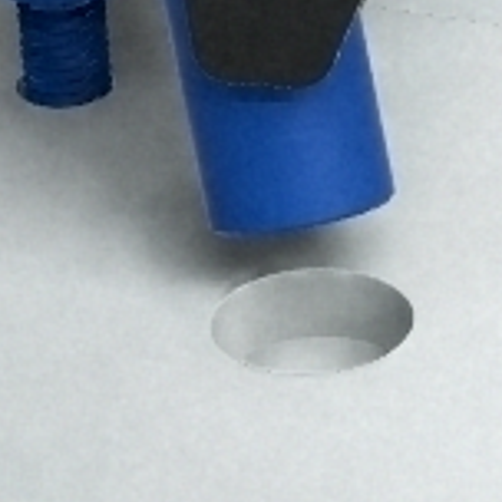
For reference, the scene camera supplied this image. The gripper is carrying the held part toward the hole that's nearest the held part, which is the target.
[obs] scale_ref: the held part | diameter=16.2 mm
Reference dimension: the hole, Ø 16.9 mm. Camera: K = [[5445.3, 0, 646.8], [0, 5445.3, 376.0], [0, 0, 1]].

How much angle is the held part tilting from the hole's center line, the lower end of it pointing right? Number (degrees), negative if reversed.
8
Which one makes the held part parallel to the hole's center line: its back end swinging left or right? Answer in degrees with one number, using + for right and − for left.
8
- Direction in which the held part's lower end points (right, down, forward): [0.18, 0.96, 0.20]
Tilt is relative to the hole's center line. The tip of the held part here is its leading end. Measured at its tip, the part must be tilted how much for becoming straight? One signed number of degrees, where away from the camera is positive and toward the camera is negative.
+21°
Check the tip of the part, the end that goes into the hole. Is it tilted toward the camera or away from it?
Toward the camera
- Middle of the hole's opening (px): (311, 319)
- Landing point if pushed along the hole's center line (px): (308, 293)
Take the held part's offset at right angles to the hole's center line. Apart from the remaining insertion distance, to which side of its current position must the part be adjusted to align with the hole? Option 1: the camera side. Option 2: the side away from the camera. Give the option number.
1
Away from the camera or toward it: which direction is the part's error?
Away from the camera.
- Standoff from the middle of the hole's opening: 7.9 mm
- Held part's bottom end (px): (303, 214)
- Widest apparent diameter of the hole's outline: 202 px
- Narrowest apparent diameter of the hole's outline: 103 px
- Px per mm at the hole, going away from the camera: 6.1
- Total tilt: 22 degrees
